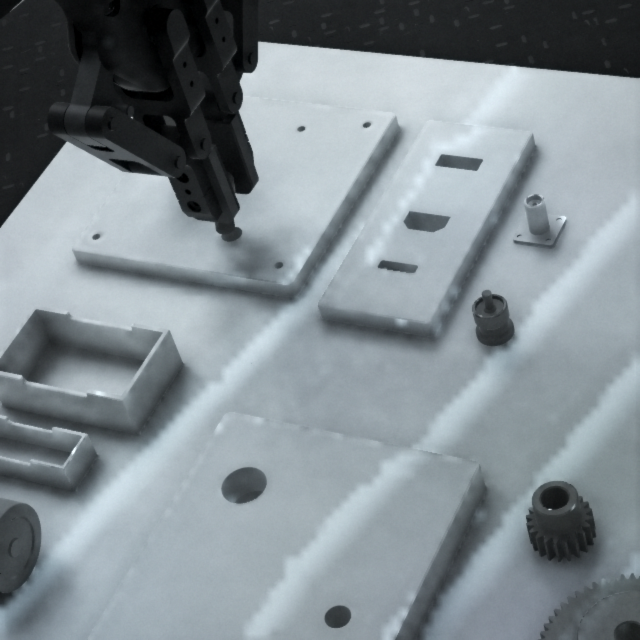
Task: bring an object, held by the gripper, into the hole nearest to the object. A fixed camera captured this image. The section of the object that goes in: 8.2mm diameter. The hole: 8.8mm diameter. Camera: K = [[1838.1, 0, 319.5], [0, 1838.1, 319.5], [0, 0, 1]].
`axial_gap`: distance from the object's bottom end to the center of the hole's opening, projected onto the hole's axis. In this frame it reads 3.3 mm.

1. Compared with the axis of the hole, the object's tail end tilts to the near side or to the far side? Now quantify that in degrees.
6.4° to the near side
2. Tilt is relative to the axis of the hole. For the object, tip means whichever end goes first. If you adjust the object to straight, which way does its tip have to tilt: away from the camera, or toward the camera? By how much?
Toward the camera, 6.4 degrees
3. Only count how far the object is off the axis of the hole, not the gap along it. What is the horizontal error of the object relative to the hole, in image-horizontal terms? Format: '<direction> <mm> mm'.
left 2 mm
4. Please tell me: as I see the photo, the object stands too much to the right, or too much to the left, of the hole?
Too much to the left
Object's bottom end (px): (225, 228)
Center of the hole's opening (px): (231, 234)
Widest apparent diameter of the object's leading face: 19 px
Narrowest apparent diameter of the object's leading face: 14 px
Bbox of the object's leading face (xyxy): [215, 221, 235, 235]
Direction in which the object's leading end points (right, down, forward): [0.07, 0.66, 0.75]
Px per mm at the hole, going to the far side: 1.5
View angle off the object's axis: 44.9°
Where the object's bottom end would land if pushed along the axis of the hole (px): (227, 233)
